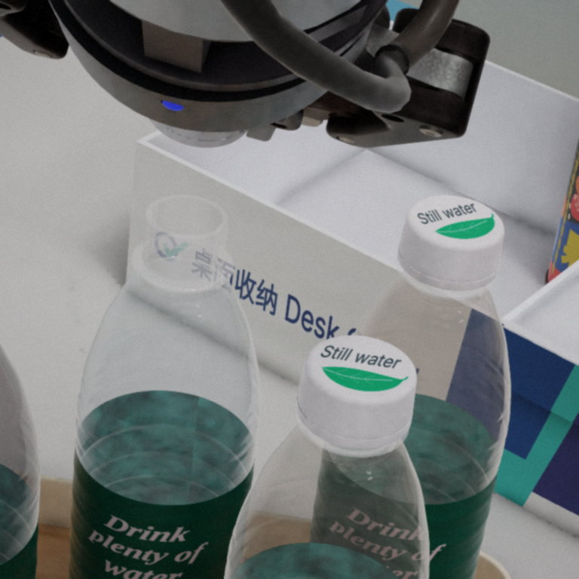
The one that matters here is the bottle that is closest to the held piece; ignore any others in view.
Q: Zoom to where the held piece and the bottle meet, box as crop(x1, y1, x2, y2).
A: crop(40, 0, 320, 280)
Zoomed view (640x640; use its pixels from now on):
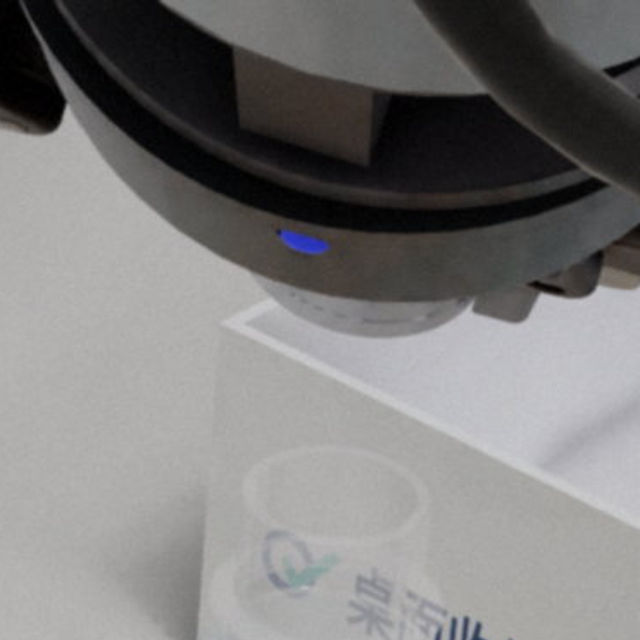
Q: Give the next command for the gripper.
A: Swing the held piece's top 6° to the left and 15° away from the viewer, pivoting on its lower end. Move the held piece 4.4 mm toward the viewer. Then slide it straight on.
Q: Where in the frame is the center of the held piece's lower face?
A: x=361, y=249
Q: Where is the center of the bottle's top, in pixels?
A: x=336, y=493
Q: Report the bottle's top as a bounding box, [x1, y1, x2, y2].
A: [242, 443, 430, 545]
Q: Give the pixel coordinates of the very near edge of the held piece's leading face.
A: x=349, y=336
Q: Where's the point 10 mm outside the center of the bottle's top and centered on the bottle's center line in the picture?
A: x=342, y=430
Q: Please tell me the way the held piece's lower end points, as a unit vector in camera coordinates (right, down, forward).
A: [-0.21, 0.63, 0.75]
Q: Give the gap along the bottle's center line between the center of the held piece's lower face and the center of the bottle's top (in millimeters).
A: 35.0 mm
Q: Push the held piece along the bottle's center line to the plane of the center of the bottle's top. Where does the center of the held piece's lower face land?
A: x=340, y=476
